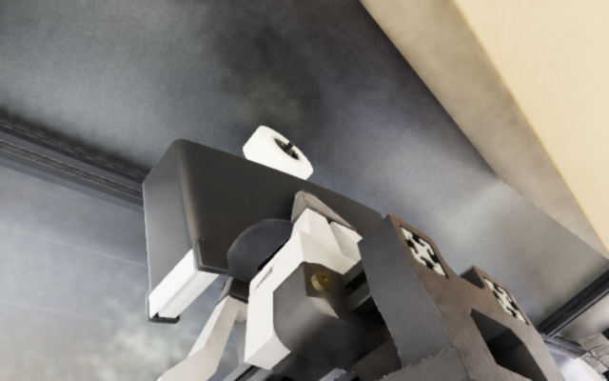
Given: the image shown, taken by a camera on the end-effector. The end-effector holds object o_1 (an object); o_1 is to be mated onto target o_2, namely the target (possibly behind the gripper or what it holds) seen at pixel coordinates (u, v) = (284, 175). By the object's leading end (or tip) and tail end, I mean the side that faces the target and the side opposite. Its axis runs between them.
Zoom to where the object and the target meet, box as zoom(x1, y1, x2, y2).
zoom(140, 20, 490, 370)
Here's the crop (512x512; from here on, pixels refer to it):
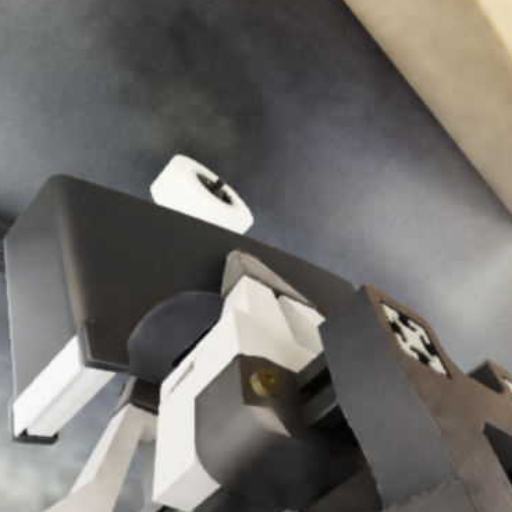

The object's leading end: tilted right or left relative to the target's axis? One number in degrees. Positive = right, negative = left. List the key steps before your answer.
Leading end at (209, 277)
10 mm back along its center line: (216, 296)
If it were straight, that would be at (213, 293)
The difference has a component of 2.1 px right
At about 2.61 px/mm, that's 2.1 / 2.61 = 0.8 mm
Its tail end leans asin(0.8 / 10) = 5° that way, so its leading end points left
Final answer: -5

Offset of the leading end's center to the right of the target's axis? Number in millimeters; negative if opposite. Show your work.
Leading end at (209, 277), target at (212, 228)
Gap along the axis ≈ 35.1 mm
Pushed straight on, it lands at (197, 233)
Its miss has a component of 15.6 px left
Scale that way ≈ 2.19 px/mm
Offset = 15.6 / 2.19 = 7.1 mm
Final answer: -7.1

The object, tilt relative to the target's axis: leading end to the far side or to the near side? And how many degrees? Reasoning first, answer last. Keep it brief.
If it were straight, the object would be seen about 37° from end-on
It's seen about 51° from end-on
Its tail end leans 51 - 37 = 14° to the far side, so its leading end points to the near side
Final answer: 14° to the near side

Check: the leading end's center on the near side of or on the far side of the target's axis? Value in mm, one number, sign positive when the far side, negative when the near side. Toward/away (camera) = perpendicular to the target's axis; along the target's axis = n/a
0.7
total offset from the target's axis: 7.2 mm
